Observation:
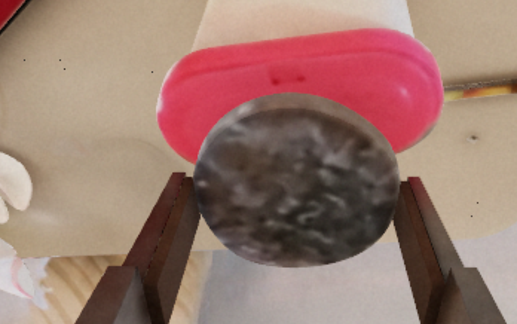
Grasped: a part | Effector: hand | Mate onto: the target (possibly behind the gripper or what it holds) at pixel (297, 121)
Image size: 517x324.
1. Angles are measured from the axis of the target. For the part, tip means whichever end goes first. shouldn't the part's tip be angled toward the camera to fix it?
yes

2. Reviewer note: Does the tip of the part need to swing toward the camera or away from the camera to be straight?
The tip needs to swing 7° toward the camera.

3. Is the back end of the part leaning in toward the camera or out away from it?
toward
